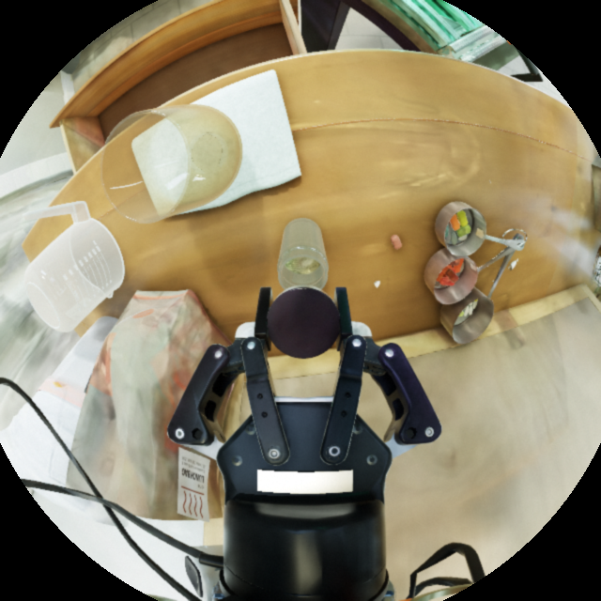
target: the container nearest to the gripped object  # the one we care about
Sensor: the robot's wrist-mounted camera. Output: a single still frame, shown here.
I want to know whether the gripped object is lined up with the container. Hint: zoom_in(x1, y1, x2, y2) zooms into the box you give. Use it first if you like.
zoom_in(240, 210, 390, 360)
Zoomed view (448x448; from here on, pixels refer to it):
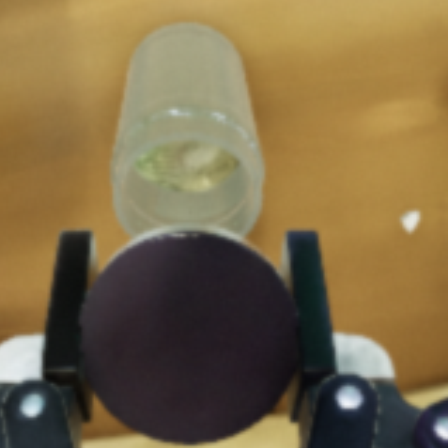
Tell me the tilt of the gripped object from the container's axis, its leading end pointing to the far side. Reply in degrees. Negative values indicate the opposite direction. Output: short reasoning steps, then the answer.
Leading end at (189, 327)
10 mm back along its center line: (189, 340)
If it were straight, that would be at (189, 361)
The difference has a component of 16.4 px to the near side
At about 3.58 px/mm, that's 16.4 / 3.58 = 4.6 mm
Its tail end leans asin(4.6 / 10) = 27° that way, so its leading end points to the far side
Final answer: +27
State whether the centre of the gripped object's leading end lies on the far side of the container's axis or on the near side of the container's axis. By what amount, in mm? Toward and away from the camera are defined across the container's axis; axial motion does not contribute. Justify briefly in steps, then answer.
Leading end at (189, 327), container at (187, 199)
Gap along the axis ≈ 42.6 mm
Pushed straight on, it lands at (188, 215)
Its miss has a component of 16.1 px to the far side
Scale that way ≈ 3.26 px/mm
Offset = 16.1 / 3.26 = 4.9 mm
Final answer: 4.9 mm to the far side
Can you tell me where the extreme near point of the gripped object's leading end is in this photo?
(188, 223)
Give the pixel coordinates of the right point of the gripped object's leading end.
(293, 325)
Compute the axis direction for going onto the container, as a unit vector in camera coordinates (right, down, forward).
[0.00, -0.61, 0.79]
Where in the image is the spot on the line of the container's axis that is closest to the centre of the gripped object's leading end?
(188, 309)
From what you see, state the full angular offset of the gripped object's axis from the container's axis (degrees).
27
